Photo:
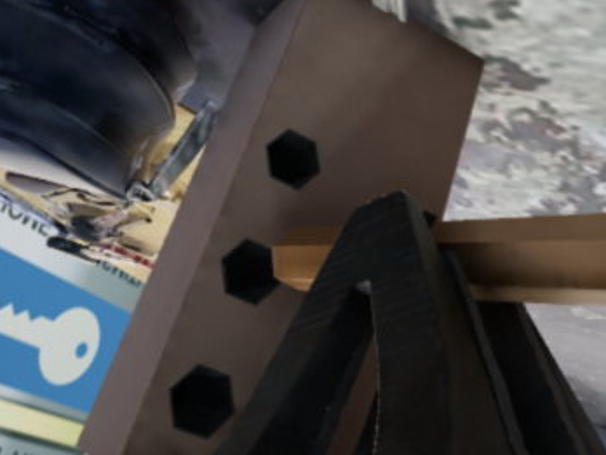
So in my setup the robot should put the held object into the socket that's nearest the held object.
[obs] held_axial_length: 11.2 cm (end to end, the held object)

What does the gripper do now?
Swing the held object's back end 7.5° toward the top of the picture and 9.7° nearer to the camera, pivoting on its leading end. Move the held object 1 mm toward the bottom of the picture and 5 mm nearer to the camera. Then guide it straight in.
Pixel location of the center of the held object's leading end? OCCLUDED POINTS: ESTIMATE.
[291, 259]
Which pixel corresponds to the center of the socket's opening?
[251, 271]
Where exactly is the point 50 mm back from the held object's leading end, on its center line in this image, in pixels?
[493, 259]
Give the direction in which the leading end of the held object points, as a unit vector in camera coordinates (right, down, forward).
[-0.62, 0.16, 0.77]
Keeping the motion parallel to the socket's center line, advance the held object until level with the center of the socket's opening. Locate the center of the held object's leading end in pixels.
[273, 263]
